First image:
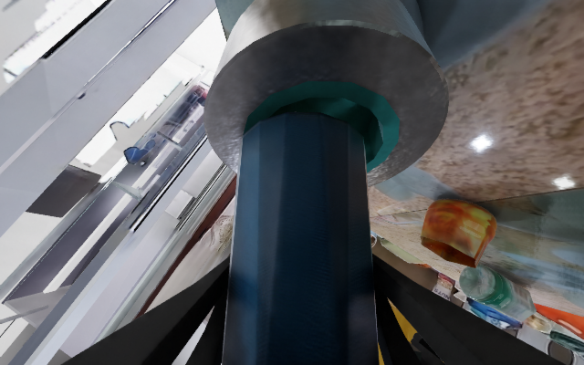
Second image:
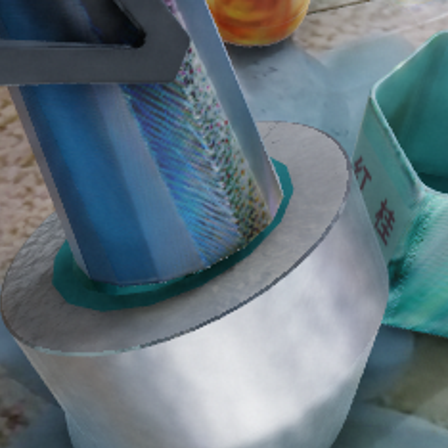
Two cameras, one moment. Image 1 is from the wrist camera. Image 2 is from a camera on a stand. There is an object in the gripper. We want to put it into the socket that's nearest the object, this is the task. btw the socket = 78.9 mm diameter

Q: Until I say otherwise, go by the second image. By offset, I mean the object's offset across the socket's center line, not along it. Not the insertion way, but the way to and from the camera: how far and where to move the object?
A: 10 mm farther from the camera
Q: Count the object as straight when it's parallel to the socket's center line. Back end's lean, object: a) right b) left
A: a
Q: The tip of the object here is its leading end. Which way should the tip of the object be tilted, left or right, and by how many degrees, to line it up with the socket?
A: Right, 4 degrees
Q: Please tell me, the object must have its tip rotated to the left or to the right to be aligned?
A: To the right.
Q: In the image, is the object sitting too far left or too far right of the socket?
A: Right
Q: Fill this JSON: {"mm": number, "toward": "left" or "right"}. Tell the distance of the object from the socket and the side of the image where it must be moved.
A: {"mm": 3, "toward": "left"}
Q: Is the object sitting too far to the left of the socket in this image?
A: No
